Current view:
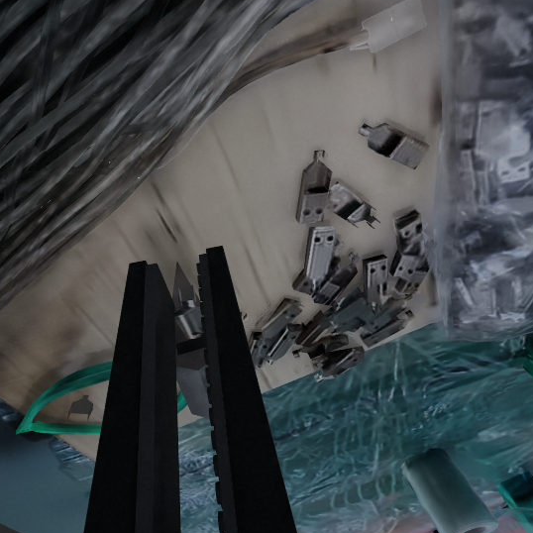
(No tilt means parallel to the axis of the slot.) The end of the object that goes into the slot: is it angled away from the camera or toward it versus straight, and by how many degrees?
Away from the camera, 20.3°
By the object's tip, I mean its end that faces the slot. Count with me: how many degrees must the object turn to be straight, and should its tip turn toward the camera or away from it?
20.3 degrees, toward the camera.
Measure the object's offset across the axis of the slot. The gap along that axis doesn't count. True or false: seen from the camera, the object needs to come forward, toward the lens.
False
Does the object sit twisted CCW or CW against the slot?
It sits twisted 6.2° CW.
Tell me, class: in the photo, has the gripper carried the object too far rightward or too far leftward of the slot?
It has carried it too far rightward.
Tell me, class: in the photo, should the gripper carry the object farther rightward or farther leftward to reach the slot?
It should carry it farther leftward.
